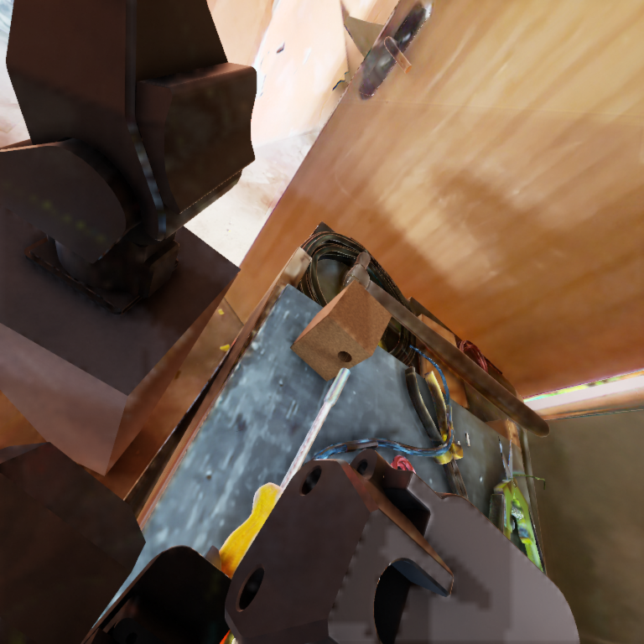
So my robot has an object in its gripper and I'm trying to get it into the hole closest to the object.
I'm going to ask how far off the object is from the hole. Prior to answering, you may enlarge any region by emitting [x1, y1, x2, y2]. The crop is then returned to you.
[290, 320, 390, 420]
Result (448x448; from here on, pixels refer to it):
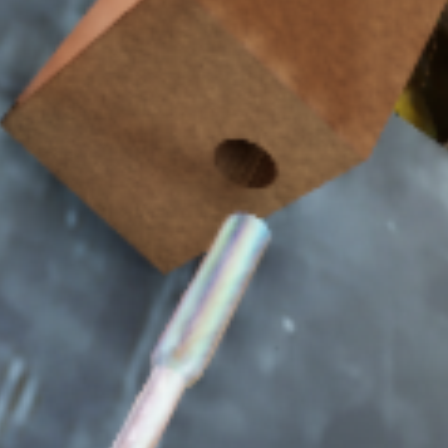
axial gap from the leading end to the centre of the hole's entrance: 7.1 mm
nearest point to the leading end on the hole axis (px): [229, 190]
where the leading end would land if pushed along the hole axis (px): [263, 201]
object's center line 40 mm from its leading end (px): [150, 404]
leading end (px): [248, 228]
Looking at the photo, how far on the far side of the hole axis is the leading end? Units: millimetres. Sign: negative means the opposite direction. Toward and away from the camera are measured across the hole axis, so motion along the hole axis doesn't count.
6.4
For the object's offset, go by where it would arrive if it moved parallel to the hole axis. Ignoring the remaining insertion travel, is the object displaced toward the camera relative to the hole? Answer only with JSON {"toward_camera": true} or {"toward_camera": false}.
{"toward_camera": false}
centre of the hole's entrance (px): [245, 164]
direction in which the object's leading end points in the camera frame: [0.44, -0.58, 0.68]
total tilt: 0°
